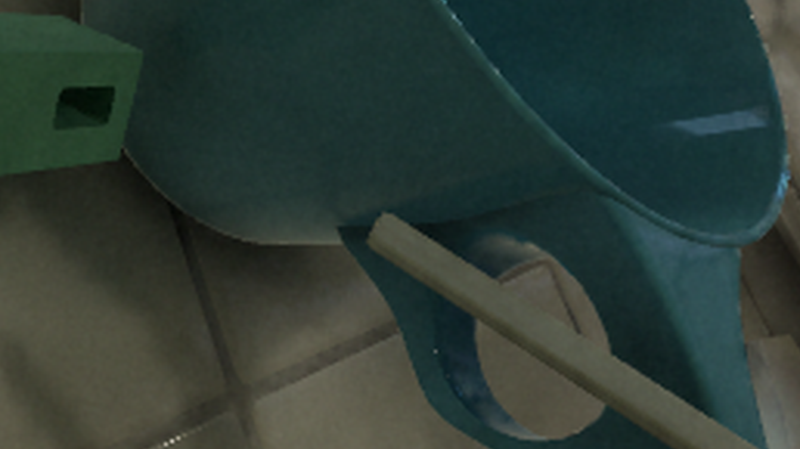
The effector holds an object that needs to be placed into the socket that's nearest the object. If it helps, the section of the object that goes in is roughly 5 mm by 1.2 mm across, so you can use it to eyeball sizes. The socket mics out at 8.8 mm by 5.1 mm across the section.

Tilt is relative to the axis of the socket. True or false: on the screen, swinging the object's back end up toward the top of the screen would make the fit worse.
False

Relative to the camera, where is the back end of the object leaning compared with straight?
Away from the camera

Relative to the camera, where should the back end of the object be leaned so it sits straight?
Toward the camera

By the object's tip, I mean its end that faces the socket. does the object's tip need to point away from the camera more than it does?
yes

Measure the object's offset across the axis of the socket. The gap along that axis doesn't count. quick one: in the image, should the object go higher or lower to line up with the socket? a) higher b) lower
b

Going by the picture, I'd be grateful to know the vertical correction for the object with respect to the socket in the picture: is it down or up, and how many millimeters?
Down, 2.9 mm
